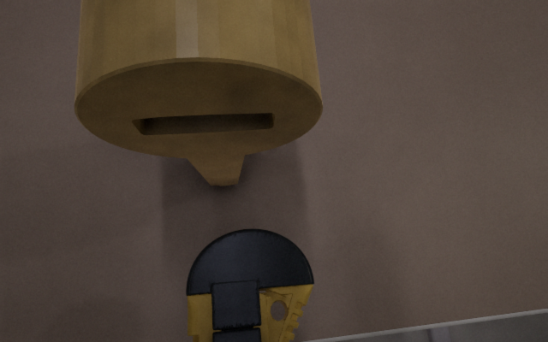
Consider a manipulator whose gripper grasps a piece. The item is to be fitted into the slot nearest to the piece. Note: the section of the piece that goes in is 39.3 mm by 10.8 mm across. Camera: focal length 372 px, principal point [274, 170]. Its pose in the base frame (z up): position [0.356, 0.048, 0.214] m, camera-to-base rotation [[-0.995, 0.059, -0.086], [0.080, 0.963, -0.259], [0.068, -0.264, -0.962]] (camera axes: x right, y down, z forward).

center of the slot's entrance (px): [206, 124]
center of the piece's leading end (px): [247, 231]
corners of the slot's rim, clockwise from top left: [128, 118], [275, 111], [273, 129], [142, 135]
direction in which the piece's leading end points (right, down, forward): [-0.09, -0.92, 0.37]
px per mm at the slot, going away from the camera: 1.3
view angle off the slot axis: 67.3°
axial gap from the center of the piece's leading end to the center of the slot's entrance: 32.4 mm
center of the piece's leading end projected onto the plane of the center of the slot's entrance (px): [241, 139]
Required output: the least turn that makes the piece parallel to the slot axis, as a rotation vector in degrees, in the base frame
[-7, 0, 0]
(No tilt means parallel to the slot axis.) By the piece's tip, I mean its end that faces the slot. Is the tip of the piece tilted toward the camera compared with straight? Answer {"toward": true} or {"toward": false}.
{"toward": false}
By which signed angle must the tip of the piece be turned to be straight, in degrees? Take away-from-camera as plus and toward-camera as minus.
-7.0°
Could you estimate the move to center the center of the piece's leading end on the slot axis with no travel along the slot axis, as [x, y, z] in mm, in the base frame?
[10.7, 0.0, 15.7]
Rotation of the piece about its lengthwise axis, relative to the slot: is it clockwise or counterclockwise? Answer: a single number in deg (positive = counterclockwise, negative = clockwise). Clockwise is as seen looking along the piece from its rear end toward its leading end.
-1.4
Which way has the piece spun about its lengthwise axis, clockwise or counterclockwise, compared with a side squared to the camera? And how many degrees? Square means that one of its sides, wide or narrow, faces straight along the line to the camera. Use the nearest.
1.4° clockwise
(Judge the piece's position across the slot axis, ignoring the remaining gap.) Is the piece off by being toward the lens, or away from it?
Away from the lens, 15.3 mm.
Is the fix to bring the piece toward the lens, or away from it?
Toward the lens, 15.3 mm.
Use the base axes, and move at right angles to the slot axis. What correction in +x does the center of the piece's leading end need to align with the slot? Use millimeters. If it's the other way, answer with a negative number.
+10.7
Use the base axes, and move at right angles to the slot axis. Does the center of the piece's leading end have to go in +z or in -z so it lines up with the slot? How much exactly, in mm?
15.7 mm +z
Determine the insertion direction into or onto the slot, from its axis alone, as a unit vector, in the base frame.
[0.00, -1.00, 0.00]
